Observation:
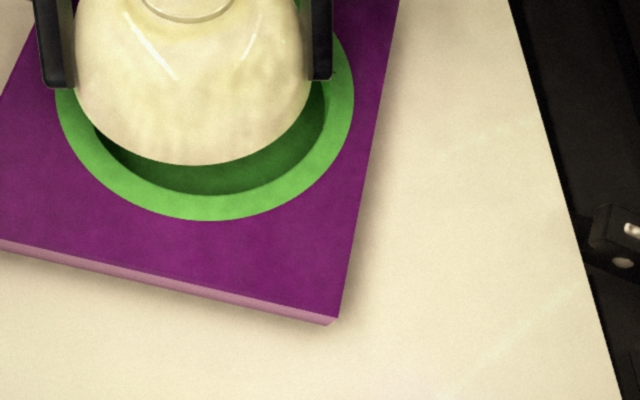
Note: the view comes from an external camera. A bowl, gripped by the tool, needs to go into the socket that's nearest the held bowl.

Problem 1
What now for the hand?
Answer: Swing the bowl's rear end 6.0° closer to the camera, pivoting on its leading end. Shift the bowl 4.8 mm right and 4.1 mm closer to the camera. Then slide it straight in.
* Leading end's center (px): (195, 64)
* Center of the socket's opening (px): (210, 82)
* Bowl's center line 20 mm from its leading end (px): (191, 24)
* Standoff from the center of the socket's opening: 5.6 mm
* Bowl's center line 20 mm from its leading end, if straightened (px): (192, 30)
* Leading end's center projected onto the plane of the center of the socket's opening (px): (196, 72)
